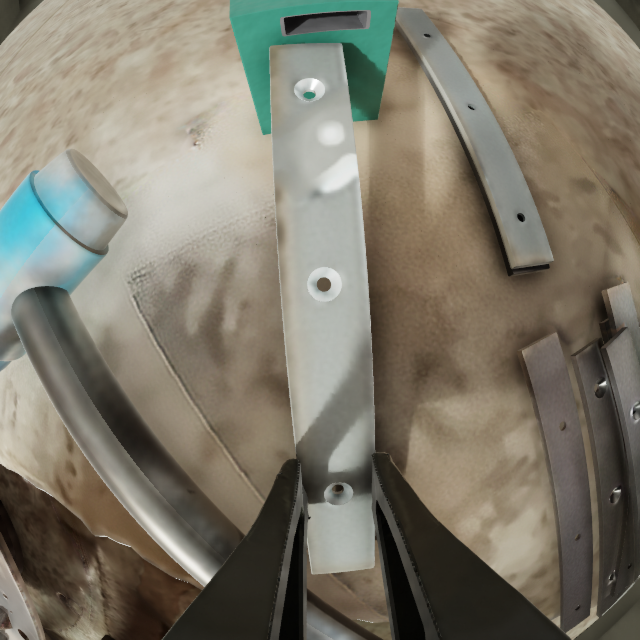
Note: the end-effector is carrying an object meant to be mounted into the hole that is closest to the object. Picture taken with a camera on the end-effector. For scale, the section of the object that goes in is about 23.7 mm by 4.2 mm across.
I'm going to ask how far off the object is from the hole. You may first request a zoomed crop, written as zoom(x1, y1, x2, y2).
zoom(170, 0, 480, 310)
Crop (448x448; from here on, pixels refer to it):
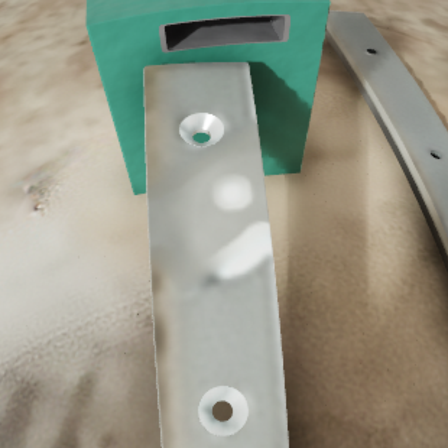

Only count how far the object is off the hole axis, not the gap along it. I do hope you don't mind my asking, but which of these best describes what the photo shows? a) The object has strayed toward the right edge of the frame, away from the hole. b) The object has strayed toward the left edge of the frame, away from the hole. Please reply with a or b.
b

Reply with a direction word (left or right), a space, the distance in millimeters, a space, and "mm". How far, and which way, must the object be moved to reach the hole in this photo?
right 9.1 mm

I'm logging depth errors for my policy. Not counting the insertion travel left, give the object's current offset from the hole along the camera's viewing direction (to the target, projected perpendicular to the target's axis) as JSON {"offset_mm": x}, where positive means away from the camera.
{"offset_mm": 5.2}

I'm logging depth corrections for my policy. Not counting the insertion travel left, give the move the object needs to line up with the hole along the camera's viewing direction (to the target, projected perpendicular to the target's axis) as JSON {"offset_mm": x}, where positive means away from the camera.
{"offset_mm": -5.2}

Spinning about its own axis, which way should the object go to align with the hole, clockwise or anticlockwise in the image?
It should go anticlockwise.

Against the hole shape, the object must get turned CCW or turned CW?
CCW

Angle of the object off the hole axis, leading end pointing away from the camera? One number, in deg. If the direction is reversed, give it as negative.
-12

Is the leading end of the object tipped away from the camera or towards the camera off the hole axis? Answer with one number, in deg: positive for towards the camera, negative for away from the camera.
12

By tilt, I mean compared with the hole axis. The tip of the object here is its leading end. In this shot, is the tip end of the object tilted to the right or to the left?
It's tilted to the right.
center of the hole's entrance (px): (225, 31)
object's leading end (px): (196, 67)
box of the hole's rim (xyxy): [164, 15, 285, 51]
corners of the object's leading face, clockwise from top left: (143, 65), (248, 61), (246, 72), (144, 76)
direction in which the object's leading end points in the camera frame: [-0.07, -0.99, -0.09]
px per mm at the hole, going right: 4.4
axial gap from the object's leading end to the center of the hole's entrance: 4.5 mm
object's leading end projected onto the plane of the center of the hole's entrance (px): (193, 58)
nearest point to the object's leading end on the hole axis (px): (229, 40)
